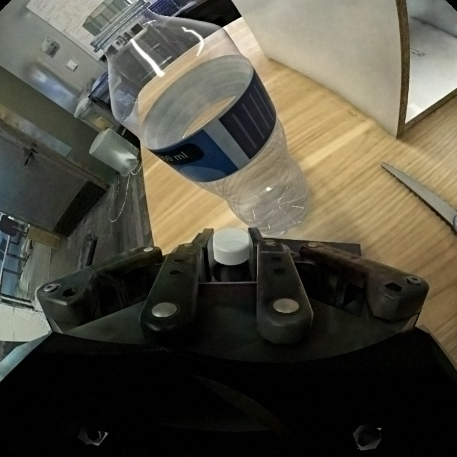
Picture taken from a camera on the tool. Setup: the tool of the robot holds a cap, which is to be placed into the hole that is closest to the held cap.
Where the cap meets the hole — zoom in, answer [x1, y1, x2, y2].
[190, 220, 290, 320]
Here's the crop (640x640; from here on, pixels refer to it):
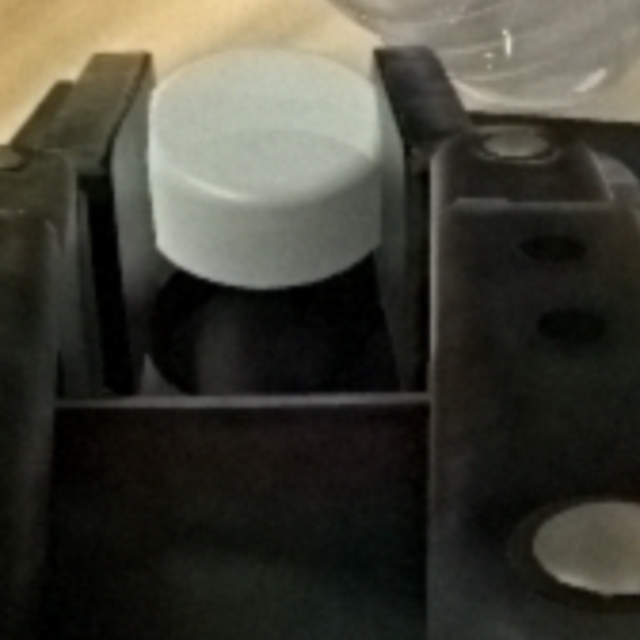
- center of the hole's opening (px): (262, 311)
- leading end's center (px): (268, 202)
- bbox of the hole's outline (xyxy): [145, 229, 383, 403]
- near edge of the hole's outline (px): (286, 398)
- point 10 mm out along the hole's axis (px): (242, 244)
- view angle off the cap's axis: 50°
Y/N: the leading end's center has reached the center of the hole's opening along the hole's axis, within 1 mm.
no
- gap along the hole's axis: 15 mm
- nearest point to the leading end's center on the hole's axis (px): (233, 212)
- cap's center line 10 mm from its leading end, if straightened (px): (247, 125)
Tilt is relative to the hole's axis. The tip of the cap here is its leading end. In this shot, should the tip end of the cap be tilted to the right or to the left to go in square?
It should be tilted to the right.
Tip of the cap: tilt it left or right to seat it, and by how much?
Right by 10°
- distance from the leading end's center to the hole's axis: 4 mm
